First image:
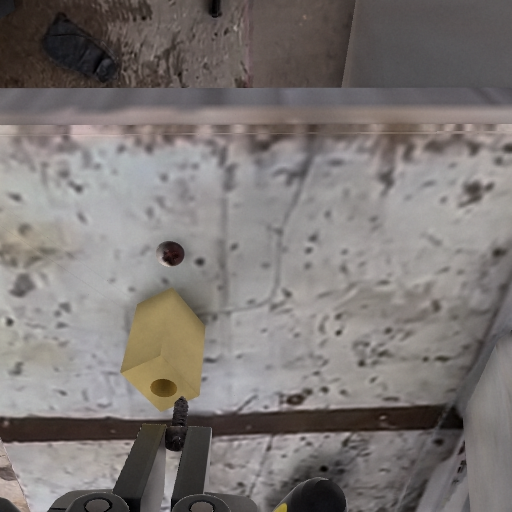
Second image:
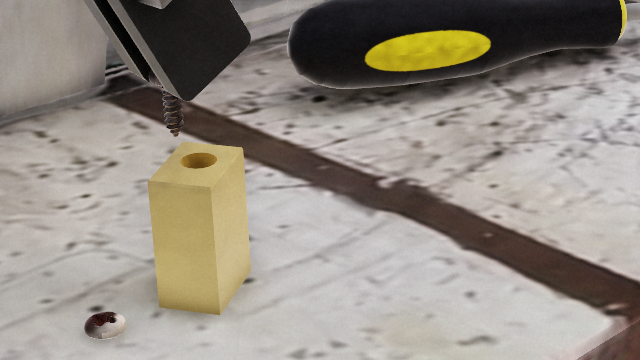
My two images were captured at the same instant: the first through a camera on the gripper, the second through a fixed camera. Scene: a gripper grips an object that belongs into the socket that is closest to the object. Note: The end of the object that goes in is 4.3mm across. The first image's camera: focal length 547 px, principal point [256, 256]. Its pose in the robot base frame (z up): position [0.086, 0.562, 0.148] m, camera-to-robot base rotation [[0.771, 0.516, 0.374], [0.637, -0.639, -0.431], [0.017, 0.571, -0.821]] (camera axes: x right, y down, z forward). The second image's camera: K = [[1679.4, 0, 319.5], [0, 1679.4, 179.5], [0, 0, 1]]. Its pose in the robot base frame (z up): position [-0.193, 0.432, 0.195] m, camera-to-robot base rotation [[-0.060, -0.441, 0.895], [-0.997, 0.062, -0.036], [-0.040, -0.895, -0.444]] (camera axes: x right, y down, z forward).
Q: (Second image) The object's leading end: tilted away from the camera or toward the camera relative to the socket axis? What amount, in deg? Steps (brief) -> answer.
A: If it were straight, the object would be seen about 65° from end-on
It's seen about 65° from end-on
Its back end leans 65 - 65 = 0°
Final answer: 0°
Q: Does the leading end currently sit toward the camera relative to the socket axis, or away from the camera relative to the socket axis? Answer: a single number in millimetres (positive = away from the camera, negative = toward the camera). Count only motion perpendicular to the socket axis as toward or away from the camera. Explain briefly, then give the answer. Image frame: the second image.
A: The second image: leading end at [176, 135], socket at [198, 160]
The first image: leading end at [182, 397], socket at [163, 388]
Let g be the gap along the axis, d the offset away from the second image's camera, and s the offset to the right in the second image
s ≈ -4.6 mm
In the second image it looks 6.0 mm out along the axis: 0.9 g + 0.43 d = 6.0
In the first image it looks 5.8 mm across the axis (right is positive): 0.9 d - 0.43 s = 5.8
Solving: g = 4.6 mm, d = 4.2 mm
Final answer: +4.2
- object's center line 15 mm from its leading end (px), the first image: [176, 439]
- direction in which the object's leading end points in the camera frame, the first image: [-0.01, -0.56, 0.83]
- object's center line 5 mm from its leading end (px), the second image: [174, 115]
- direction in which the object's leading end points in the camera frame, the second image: [0.04, 0.89, 0.45]
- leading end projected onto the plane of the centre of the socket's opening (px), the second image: [177, 154]
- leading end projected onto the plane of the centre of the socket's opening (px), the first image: [183, 385]
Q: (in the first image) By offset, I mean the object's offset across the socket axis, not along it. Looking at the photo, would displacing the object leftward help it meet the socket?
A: Yes
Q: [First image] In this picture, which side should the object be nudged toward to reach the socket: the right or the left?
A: It should be nudged toward the left.
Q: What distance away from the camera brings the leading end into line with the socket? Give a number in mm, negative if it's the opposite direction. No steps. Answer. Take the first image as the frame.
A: +2.2
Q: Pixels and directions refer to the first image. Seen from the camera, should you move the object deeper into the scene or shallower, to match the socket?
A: Deeper
